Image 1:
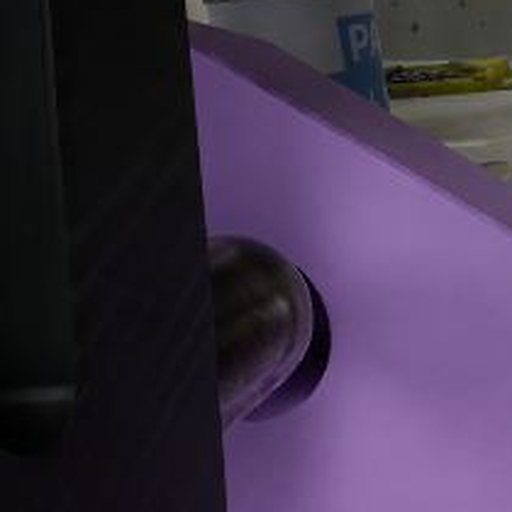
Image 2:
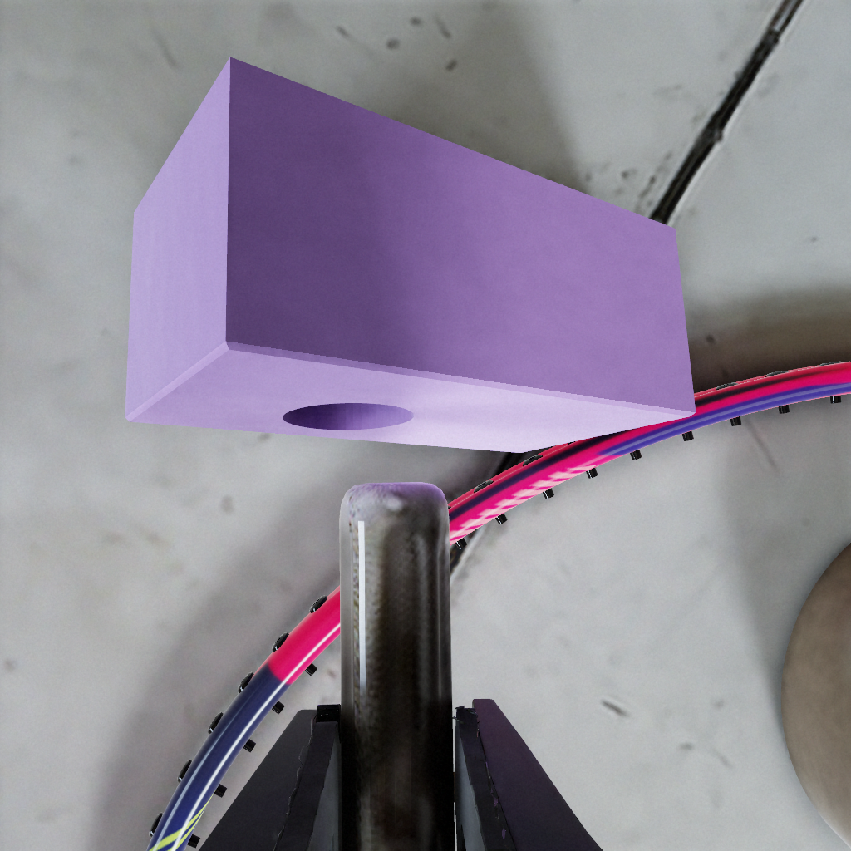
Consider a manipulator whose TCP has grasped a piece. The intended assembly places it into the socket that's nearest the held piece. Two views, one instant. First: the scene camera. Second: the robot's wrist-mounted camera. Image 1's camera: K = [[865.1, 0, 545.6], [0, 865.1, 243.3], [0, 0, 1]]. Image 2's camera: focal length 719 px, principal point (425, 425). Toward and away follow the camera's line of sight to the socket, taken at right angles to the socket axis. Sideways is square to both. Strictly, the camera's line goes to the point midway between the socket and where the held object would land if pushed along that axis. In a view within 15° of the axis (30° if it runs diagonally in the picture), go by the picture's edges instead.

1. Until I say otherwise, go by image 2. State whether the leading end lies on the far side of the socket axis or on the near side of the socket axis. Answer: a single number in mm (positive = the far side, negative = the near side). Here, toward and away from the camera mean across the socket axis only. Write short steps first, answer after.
Image 2: leading end at (394, 482), socket at (349, 417)
Image 1: leading end at (250, 302), socket at (244, 334)
Let g be the gap along the axis, d the offset away from image 2's camera, and s the offset to the right in image 2
s ≈ 5.5 mm
In image 2 it looks 8.1 mm out along the axis: 0.98 g + 0.2 d - 0.01 s = 8.1
In image 1 it looks -2.2 mm across the axis (down is positive): 0.92 d + 0.39 s = -2.2
Solving: g = 9.3 mm, d = -4.7 mm
Final answer: -4.7

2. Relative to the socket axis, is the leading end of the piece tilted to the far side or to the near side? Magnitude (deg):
7° to the near side

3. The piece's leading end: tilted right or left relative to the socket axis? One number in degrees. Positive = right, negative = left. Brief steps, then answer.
Leading end at (394, 482)
30 mm back along its center line: (397, 733)
If it were straight, that would be at (401, 742)
The difference has a component of 3.2 px left
At about 8.52 px/mm, that's 3.2 / 8.52 = 0.4 mm
Its rear end leans asin(0.4 / 30) = 1° that way, so its leading end points right
Final answer: 1
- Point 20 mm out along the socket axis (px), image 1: (112, 393)
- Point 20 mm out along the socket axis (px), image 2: (351, 573)
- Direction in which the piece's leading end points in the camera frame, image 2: [-0.02, -1.00, 0.07]
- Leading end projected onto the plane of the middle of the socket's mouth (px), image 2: (391, 409)
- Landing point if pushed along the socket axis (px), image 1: (297, 285)
